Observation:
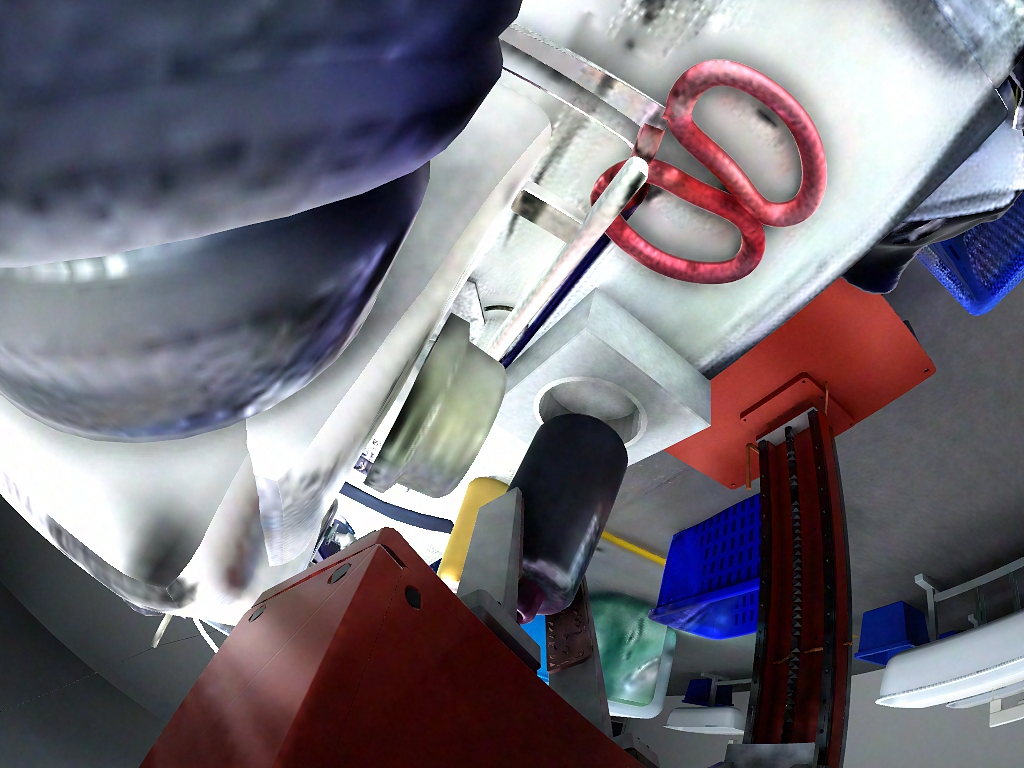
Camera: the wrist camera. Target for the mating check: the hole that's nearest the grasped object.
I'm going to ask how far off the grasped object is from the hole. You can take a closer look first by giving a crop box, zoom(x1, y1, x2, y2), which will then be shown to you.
zoom(400, 330, 790, 720)
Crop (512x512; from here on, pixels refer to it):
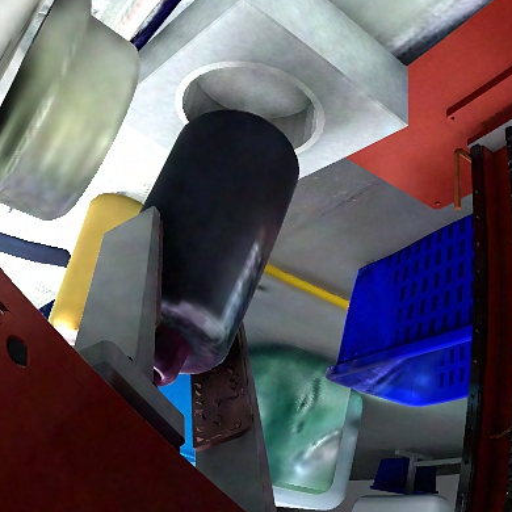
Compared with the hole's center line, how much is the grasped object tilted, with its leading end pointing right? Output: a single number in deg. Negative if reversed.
6.6
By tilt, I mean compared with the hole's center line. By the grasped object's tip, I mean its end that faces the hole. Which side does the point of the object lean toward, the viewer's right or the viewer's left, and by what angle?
The viewer's right, 6.6°
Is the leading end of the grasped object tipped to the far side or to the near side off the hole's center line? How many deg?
Far side, 13.5 deg
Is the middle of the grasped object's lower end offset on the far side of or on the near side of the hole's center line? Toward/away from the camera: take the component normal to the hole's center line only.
Far side
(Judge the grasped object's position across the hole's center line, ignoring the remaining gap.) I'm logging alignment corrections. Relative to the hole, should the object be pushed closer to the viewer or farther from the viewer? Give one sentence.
It should be pushed closer to the viewer.
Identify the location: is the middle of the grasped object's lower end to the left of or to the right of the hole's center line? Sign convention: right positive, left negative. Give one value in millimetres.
-0.1
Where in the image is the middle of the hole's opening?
(248, 114)
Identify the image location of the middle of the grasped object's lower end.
(238, 157)
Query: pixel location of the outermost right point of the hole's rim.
(315, 129)
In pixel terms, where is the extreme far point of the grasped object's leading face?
(227, 197)
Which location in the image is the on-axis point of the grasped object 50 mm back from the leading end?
(201, 242)
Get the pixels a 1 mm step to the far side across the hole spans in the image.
1.4
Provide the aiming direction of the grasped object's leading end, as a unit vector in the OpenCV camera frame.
[0.38, -0.52, 0.77]
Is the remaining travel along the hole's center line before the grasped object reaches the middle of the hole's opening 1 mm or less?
No
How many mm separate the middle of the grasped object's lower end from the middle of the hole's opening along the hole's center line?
18.3 mm
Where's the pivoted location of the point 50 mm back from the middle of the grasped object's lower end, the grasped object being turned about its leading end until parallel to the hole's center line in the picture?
(212, 262)
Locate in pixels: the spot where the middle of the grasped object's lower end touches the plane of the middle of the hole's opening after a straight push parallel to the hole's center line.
(246, 123)
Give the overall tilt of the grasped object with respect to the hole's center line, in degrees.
15.0 deg
